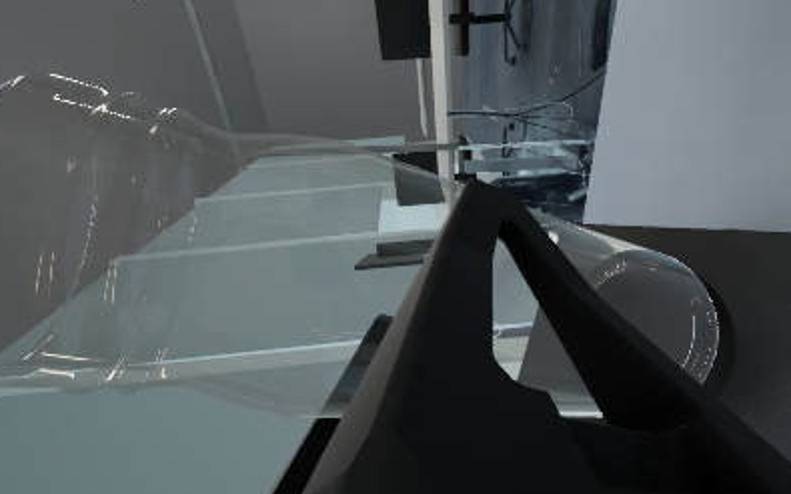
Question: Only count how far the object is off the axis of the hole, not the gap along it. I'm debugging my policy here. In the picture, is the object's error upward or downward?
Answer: Upward

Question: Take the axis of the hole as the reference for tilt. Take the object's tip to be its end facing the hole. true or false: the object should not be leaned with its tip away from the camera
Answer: false

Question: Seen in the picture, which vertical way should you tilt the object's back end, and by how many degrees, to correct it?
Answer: Up, 3°

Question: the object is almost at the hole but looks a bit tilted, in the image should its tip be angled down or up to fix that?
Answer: its tip should be angled down.
